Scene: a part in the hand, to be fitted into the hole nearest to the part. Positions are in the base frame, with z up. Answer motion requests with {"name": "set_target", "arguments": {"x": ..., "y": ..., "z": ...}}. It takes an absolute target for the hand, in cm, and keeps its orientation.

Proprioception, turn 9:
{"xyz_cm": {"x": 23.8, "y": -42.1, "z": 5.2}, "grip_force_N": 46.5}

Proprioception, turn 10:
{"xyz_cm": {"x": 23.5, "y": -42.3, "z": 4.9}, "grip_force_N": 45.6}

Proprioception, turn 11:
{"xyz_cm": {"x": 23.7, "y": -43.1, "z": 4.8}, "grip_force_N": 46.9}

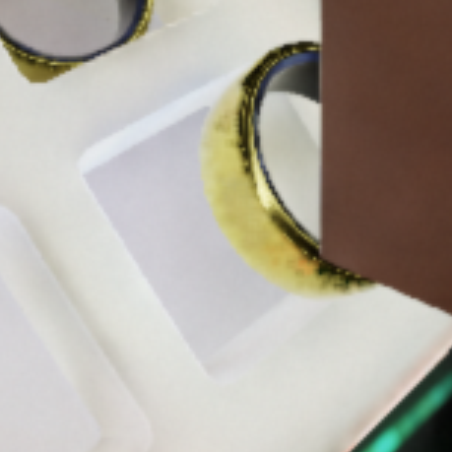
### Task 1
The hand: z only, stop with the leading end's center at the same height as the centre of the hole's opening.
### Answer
{"name": "set_target", "arguments": {"x": 23.7, "y": -43.1, "z": 3.6}}

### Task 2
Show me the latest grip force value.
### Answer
46.9 N

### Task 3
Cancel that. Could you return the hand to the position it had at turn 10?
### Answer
{"name": "set_target", "arguments": {"x": 23.5, "y": -42.3, "z": 4.9}}
